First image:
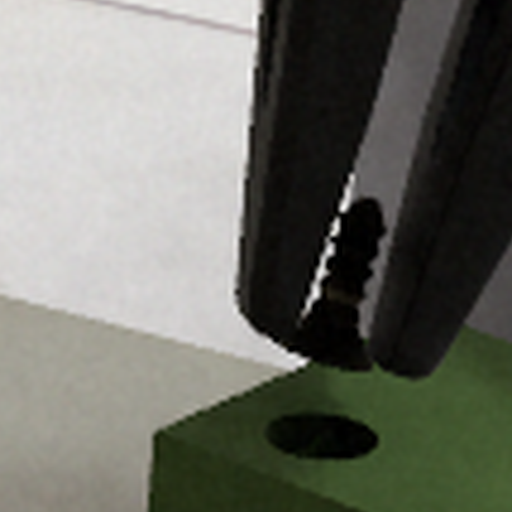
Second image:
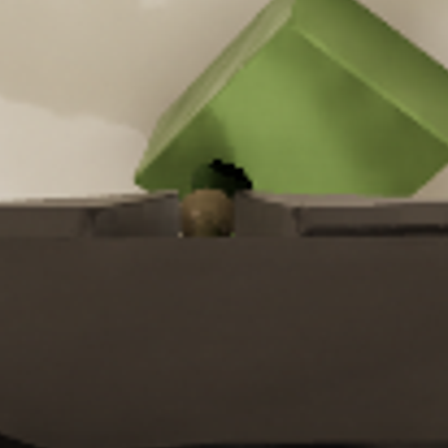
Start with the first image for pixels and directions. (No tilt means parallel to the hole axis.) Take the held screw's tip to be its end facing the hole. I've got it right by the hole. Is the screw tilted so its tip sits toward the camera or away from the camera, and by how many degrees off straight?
Tip toward the camera, 15°

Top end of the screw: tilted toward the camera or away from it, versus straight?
Away

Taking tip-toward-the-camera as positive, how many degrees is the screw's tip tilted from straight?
15 degrees

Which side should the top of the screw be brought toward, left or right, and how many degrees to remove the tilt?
Left, 12°

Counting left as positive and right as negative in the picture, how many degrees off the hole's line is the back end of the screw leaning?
-12°

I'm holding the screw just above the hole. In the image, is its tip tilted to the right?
No
